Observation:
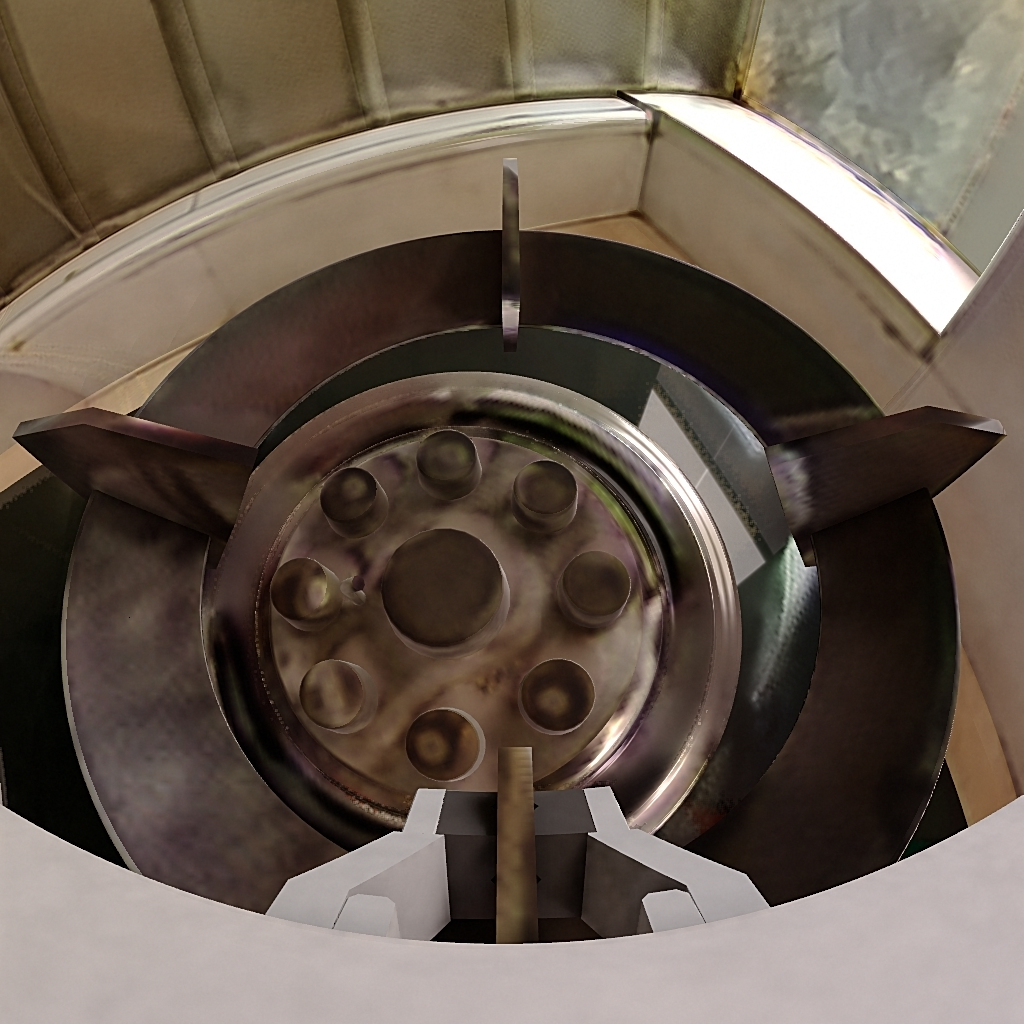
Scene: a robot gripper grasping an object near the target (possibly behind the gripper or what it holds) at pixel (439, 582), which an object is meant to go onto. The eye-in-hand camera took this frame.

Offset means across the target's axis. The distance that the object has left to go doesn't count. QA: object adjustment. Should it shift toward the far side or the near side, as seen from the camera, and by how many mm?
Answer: Far side, 5.9 mm

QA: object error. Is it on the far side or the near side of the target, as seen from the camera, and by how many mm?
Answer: Near side, 5.9 mm

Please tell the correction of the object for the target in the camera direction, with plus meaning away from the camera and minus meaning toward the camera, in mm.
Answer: +5.9 mm

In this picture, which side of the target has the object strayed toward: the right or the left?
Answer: It has strayed toward the right.

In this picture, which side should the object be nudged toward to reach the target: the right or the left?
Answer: It should be nudged toward the left.

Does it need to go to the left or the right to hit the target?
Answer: left

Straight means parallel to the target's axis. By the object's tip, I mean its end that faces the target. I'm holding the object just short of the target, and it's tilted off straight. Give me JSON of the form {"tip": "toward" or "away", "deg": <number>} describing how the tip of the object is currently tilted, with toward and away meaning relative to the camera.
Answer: {"tip": "toward", "deg": 6}

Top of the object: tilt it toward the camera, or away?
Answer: Toward

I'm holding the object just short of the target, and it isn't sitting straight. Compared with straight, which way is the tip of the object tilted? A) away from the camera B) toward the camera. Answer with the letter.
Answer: B

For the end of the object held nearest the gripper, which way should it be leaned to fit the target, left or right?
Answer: left

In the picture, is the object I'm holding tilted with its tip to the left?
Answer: Yes
